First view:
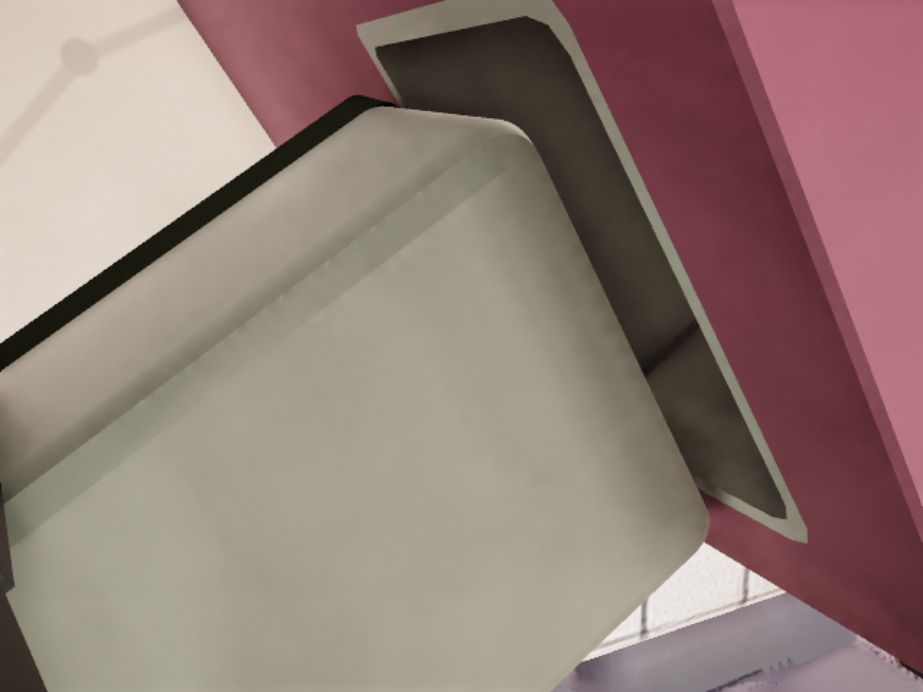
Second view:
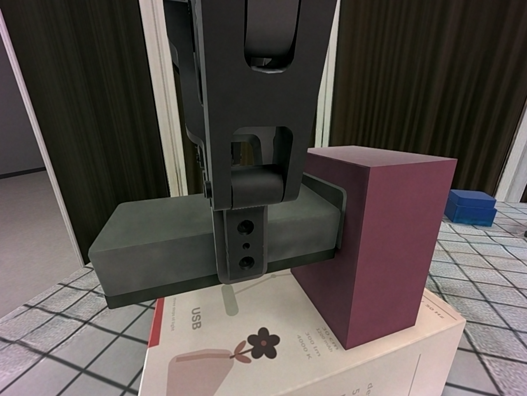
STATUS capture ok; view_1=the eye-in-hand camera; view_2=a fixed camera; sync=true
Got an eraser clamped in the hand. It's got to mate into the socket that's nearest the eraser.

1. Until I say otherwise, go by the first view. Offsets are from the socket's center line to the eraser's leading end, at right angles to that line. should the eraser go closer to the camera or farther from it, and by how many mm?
closer to the camera, 7.1 mm
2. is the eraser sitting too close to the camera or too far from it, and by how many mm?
too far from the camera, 7.1 mm
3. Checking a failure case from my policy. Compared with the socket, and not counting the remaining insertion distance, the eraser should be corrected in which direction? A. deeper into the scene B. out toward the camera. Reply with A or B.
B
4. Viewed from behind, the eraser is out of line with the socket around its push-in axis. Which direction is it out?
Clockwise
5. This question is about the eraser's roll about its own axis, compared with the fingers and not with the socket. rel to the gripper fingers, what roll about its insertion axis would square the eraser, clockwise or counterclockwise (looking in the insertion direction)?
counterclockwise
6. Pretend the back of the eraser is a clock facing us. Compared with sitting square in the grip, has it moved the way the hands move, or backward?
It has moved the way the hands move, 2°.
